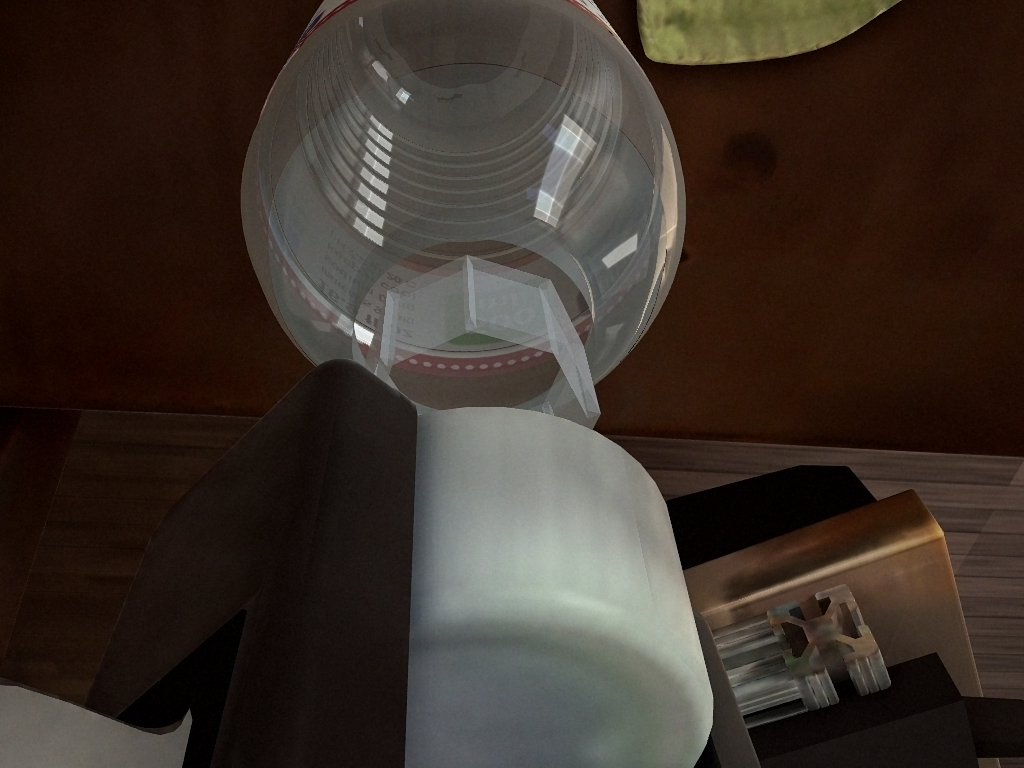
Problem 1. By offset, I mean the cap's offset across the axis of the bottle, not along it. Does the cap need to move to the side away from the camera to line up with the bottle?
Yes

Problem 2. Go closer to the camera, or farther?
Farther.

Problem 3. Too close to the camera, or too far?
Too close.
